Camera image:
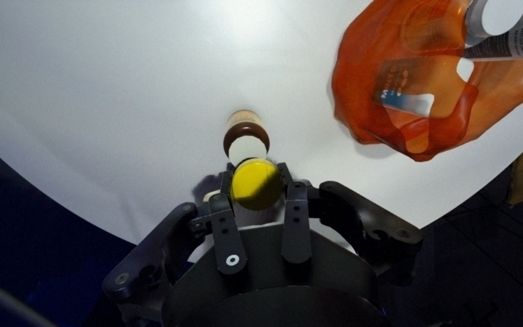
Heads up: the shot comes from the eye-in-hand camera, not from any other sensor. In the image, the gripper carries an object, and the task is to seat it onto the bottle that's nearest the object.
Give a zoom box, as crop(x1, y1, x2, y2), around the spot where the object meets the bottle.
crop(200, 110, 310, 220)
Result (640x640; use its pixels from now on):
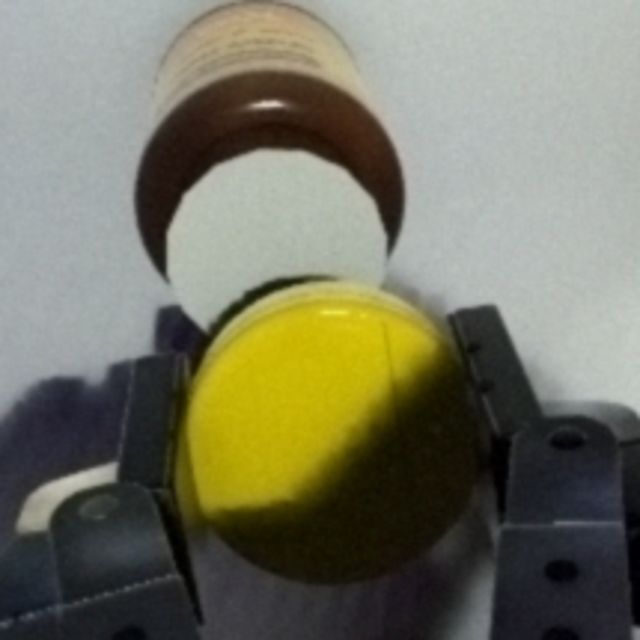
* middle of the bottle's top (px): [277, 256]
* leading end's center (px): [330, 417]
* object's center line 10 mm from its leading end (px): [332, 438]
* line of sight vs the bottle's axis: 21 deg
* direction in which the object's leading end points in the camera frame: [-0.05, -0.21, 0.98]
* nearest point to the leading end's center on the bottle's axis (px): [287, 349]
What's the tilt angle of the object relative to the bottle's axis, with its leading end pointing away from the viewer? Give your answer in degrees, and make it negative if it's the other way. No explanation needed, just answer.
12
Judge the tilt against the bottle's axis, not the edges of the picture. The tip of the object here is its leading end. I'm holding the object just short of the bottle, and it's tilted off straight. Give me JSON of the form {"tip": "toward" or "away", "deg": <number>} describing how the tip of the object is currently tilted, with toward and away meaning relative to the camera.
{"tip": "away", "deg": 12}
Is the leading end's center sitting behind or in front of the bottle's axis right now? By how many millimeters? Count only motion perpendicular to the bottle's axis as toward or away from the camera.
11.5 mm behind
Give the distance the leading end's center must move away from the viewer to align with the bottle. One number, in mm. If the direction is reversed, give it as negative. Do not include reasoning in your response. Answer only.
-11.5
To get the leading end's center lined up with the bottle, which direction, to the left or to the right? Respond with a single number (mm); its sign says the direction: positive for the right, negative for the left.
-4.7
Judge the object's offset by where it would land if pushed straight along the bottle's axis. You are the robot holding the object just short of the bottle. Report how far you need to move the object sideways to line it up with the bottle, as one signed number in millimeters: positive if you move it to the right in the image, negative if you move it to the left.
-4.7 mm
